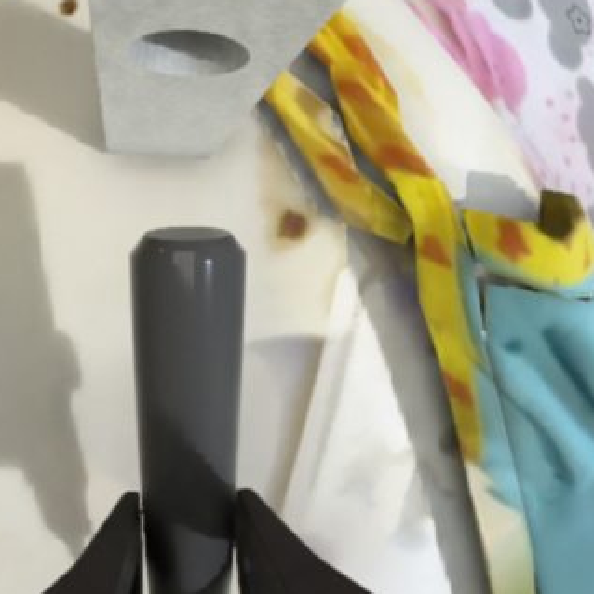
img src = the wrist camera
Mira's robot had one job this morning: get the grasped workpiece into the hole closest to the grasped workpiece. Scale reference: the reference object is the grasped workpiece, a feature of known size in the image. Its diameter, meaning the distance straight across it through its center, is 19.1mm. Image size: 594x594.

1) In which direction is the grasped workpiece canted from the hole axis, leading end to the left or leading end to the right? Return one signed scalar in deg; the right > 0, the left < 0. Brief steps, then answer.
Leading end at (187, 232)
50 mm back along its center line: (189, 487)
If it were straight, that would be at (174, 519)
The difference has a component of 14.6 px to the right
At about 5.3 px/mm, that's 14.6 / 5.3 = 2.8 mm
Its back end leans asin(2.8 / 50) = 3° that way, so its leading end points to the left
So: -3

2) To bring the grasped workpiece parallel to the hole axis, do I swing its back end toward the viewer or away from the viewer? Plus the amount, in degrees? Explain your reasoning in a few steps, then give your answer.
If it were straight, the grasped workpiece would be seen about 86° from end-on
It's seen about 99° from end-on
Its back end leans 99 - 86 = 13° away from the viewer, so its leading end points toward the viewer
So: toward, 13°

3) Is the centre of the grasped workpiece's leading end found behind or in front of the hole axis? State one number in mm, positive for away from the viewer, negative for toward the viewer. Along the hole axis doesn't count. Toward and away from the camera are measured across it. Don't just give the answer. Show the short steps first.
Leading end at (187, 232), hole at (188, 55)
Gap along the axis ≈ 30.7 mm
Pushed straight in, it lands at (197, 56)
Its miss has a component of 0.8 px away from the viewer
Scale that way ≈ 2.24 px/mm
Offset = 0.8 / 2.24 = 0.4 mm
So: 0.4

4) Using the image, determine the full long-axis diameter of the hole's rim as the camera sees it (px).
122 px

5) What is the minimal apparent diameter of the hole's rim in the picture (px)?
46 px

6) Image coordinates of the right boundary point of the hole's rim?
(249, 59)

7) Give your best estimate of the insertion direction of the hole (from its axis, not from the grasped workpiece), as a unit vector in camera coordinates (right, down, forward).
[0.05, -0.99, -0.12]
